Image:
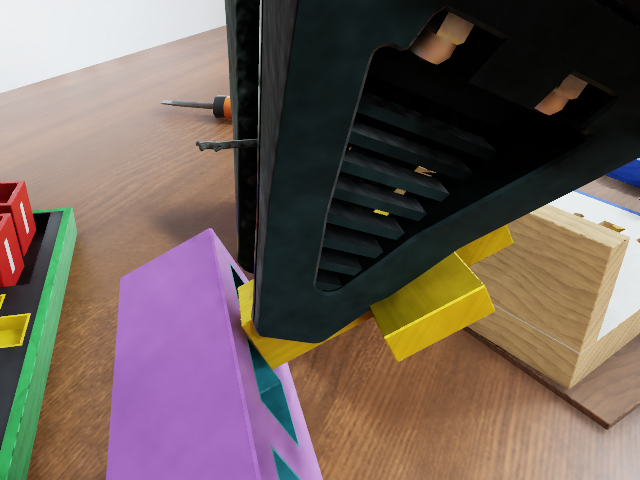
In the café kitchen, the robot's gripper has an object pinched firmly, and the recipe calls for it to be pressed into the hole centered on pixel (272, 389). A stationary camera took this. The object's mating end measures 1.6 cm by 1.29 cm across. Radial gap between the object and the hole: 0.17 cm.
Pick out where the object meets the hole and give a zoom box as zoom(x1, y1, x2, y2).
zoom(50, 150, 380, 480)
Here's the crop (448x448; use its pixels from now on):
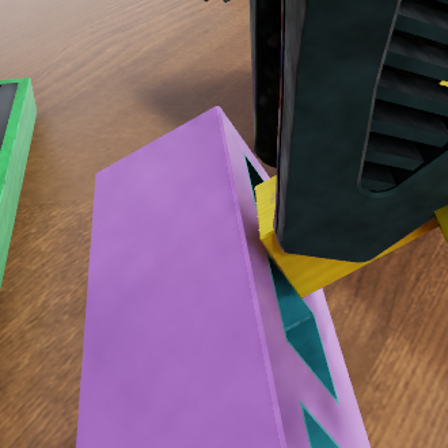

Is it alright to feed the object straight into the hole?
No. Roll the object 7 degrees anticlockwise, as seen from its back end. Shift the object 13.4 mm toward the bottom of the picture and 1.7 mm away from the viewer. Then slide it straight in.

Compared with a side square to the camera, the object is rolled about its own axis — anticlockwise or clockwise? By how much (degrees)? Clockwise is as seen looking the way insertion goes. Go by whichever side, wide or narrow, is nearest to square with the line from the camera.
Anticlockwise, 31 degrees

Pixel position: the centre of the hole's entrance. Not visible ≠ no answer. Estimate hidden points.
(301,325)

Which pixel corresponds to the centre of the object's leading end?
(276,241)

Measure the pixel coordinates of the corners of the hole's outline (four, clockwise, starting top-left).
(267,254), (313,314), (337,401), (286,339)

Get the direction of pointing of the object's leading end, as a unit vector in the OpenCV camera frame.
[-0.88, 0.47, 0.04]

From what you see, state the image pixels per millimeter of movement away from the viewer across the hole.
1.4

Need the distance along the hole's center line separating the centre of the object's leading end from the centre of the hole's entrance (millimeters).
3.0 mm

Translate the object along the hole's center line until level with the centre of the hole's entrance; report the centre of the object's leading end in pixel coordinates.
(259,250)

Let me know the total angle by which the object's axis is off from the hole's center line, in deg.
2 degrees
